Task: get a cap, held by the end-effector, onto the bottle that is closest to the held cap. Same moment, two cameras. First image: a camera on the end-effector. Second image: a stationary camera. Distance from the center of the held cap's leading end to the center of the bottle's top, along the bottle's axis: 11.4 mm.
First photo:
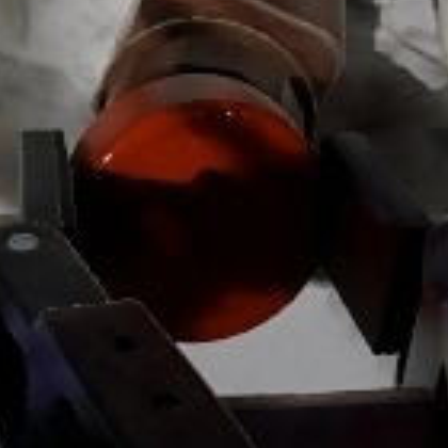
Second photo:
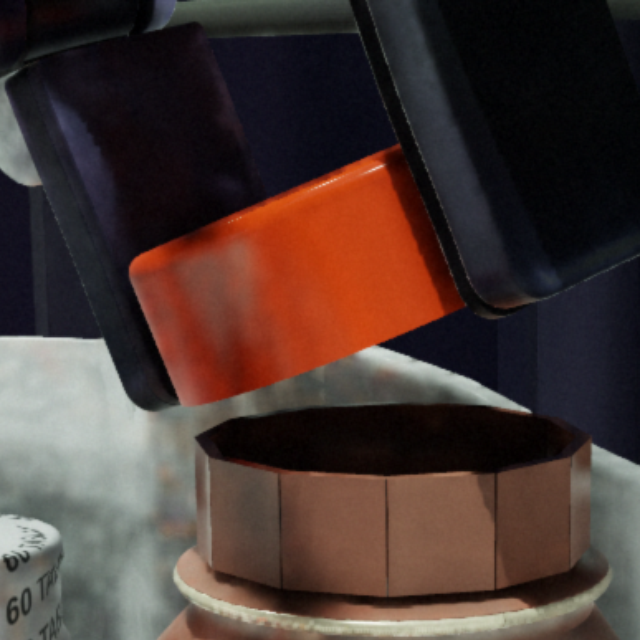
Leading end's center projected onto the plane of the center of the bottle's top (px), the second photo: (396, 433)
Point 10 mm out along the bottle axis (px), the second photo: (392, 330)
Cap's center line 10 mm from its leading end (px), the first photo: (199, 219)
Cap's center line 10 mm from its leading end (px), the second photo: (354, 217)
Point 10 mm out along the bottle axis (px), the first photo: (190, 188)
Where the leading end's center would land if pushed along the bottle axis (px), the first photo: (197, 158)
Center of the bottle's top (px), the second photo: (392, 434)
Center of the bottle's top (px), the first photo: (197, 156)
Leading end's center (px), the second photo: (395, 315)
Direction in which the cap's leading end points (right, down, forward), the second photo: [0.39, 0.90, 0.19]
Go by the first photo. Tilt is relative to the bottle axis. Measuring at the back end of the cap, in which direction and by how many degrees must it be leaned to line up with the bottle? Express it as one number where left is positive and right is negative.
+15°
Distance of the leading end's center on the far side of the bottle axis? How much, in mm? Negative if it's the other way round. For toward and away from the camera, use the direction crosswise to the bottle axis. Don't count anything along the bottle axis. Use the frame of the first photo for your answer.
0.5
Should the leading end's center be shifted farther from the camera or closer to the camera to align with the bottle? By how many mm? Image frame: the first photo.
0.5 mm closer
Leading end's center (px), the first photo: (189, 195)
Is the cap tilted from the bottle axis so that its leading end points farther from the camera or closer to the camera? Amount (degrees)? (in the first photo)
17° farther
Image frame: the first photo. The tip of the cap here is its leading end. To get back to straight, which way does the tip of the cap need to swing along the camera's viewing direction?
Toward the camera
